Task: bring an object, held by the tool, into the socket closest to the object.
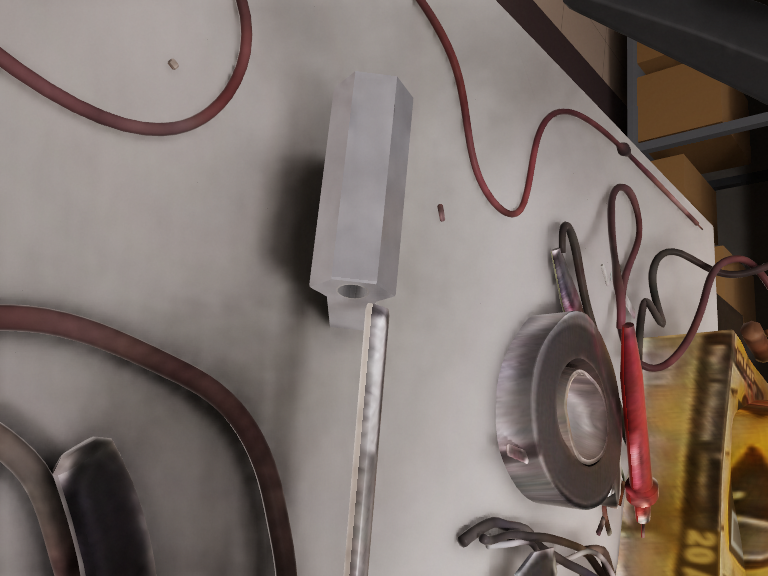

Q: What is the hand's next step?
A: Swing the object's rear end 5 deg towards the camera, pivoting on its leading end. Shift the object 6.1 mm left and 2.0 mm towards the camera. Then guide it straight in.
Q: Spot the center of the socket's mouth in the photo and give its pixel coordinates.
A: (352, 291)
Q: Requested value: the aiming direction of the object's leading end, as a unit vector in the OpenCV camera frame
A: [0.08, -0.98, 0.19]
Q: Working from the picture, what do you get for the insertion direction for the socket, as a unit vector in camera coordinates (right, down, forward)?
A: [0.09, -0.96, 0.27]
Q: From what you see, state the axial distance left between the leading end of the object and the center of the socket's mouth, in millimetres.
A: 1.6 mm
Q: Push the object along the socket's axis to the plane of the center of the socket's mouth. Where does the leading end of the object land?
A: (378, 296)
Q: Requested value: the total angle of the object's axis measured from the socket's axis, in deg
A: 5 deg
